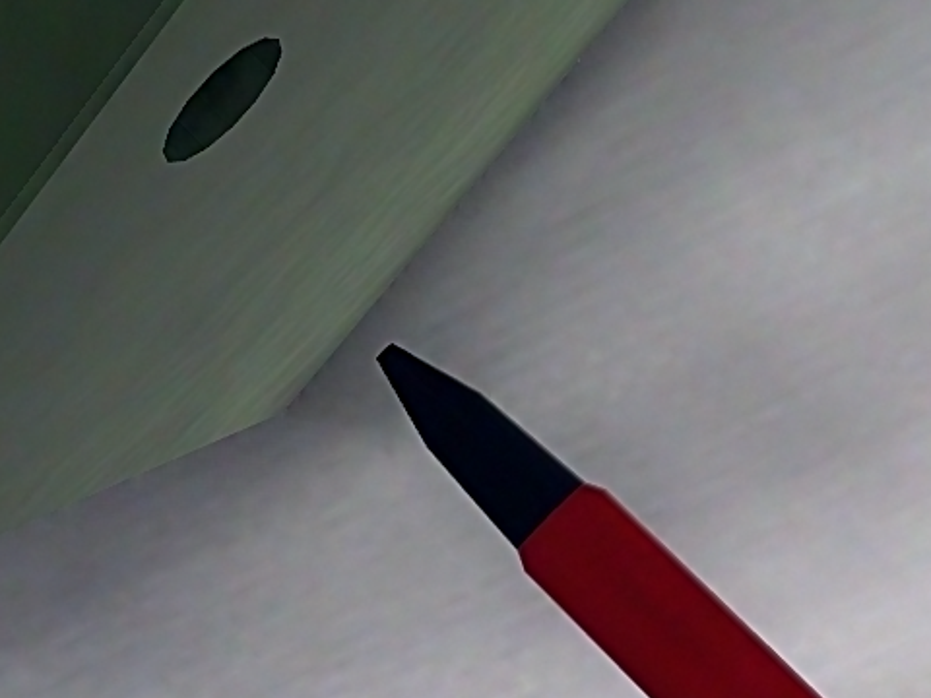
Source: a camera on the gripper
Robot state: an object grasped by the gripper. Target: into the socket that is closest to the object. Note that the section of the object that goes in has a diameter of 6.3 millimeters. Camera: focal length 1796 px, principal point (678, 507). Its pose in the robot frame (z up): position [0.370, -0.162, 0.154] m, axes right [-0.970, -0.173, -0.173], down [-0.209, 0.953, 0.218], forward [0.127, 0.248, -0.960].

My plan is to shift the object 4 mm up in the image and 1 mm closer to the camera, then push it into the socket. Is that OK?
Yes. It's already straight, so go ahead.
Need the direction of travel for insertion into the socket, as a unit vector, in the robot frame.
[0.85, -0.53, 0.00]
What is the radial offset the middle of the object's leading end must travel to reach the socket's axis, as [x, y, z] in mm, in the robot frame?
[-2.1, -3.4, 0.2]
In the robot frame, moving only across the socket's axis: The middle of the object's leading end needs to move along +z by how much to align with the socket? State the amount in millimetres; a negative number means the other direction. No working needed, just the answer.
0
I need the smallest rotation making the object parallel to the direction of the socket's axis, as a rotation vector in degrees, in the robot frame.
[-1, -1, 1]
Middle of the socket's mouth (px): (223, 100)
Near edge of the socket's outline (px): (204, 80)
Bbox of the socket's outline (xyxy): [164, 38, 281, 161]
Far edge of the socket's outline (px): (240, 119)
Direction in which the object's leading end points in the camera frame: [-0.71, -0.70, 0.00]
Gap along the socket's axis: 14 mm
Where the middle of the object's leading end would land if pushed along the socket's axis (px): (178, 160)
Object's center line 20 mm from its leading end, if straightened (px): (670, 617)
